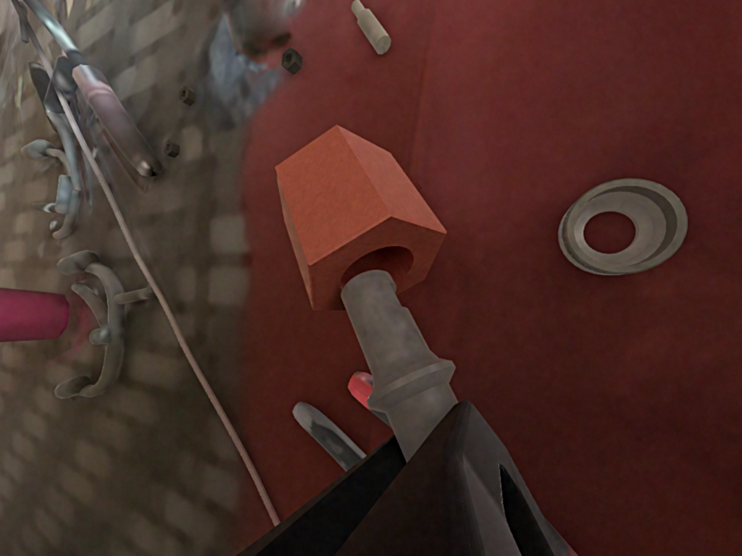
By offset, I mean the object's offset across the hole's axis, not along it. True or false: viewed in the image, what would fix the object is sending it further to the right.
True
